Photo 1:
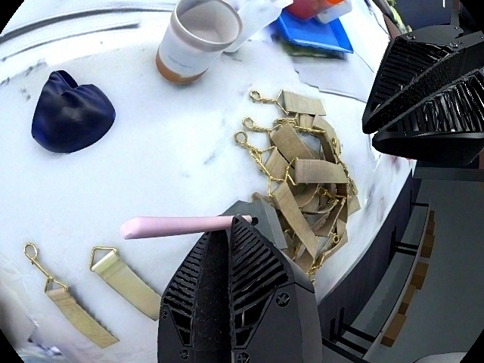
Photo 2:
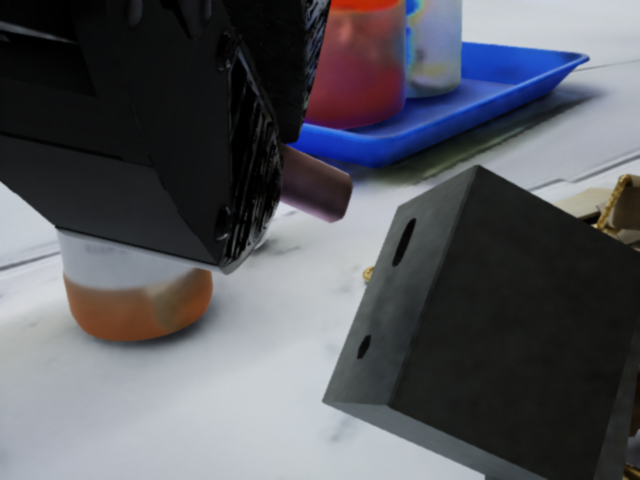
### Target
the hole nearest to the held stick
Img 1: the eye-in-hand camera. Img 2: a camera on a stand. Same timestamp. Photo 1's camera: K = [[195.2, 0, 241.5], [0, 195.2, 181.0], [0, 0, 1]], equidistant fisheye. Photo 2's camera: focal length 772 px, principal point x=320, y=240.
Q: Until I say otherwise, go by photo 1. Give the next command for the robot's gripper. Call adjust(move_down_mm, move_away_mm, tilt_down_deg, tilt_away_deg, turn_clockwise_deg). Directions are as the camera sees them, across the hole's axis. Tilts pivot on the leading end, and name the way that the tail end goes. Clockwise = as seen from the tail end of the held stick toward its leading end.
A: adjust(-0.1, 2.4, -9, 0, 0)
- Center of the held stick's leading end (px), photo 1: x=245, y=221
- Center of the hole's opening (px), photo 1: x=250, y=222
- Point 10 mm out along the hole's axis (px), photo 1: x=245, y=221
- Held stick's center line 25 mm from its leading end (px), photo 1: x=226, y=223
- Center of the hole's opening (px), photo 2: x=404, y=242
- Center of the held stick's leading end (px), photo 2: x=346, y=201
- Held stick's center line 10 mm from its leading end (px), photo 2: x=307, y=184
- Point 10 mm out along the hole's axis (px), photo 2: x=366, y=223
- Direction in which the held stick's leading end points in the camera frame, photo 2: [0.86, 0.37, 0.35]
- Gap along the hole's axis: 17 mm
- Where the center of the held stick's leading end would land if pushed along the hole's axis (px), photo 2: x=409, y=233
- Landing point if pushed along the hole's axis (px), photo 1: x=253, y=223
